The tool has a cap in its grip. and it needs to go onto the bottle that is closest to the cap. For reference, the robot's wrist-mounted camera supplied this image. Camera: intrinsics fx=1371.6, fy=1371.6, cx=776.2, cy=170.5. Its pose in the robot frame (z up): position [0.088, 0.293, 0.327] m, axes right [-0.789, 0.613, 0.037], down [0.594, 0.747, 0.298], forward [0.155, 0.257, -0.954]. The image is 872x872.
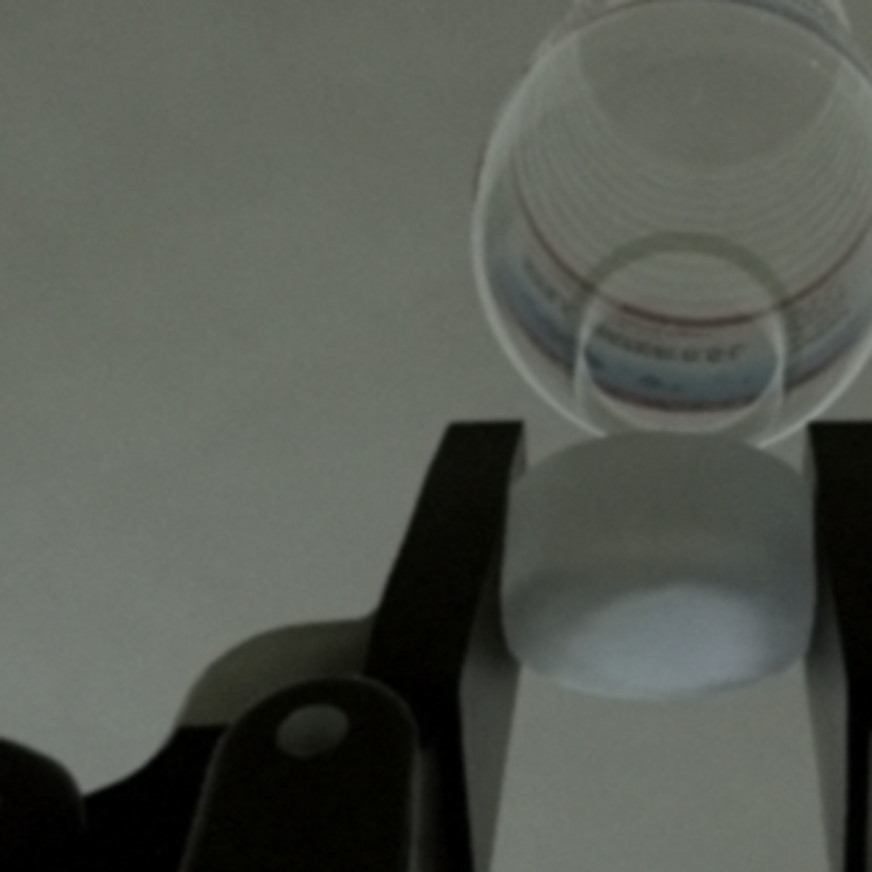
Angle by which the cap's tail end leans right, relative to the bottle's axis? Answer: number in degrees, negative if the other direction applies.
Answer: 2
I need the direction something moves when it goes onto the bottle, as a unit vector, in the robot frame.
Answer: [0.00, 0.00, -1.00]
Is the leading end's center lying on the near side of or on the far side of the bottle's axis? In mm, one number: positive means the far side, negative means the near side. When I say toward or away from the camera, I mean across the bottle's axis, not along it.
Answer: 0
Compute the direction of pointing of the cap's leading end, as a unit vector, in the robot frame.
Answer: [-0.30, -0.38, -0.87]
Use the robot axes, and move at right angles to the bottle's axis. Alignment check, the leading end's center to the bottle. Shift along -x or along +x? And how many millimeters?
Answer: -x, 1 mm
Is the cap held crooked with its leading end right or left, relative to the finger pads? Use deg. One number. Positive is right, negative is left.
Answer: 1
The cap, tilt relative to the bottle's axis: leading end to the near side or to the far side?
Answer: near side
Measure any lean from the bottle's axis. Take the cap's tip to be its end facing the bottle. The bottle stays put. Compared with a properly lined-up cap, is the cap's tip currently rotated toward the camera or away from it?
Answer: The tip is rotated 29° toward the camera.
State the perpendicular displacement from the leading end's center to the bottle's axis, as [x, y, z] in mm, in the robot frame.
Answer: [-0.6, 0.3, 0.0]
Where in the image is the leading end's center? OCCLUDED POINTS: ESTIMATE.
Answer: x=663, y=515
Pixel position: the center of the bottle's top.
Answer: x=679, y=388
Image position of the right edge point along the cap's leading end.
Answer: x=820, y=518
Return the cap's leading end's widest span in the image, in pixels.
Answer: 318 px
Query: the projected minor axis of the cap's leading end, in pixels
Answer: 161 px
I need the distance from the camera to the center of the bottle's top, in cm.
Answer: 14.9 cm
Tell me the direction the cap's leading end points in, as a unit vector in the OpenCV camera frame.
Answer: [-0.03, -0.72, 0.69]
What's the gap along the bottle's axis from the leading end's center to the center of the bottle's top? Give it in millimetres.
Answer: 25 mm
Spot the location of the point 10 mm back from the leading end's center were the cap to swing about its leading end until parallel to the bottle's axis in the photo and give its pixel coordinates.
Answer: x=658, y=579
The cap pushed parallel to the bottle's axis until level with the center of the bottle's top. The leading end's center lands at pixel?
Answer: x=673, y=389
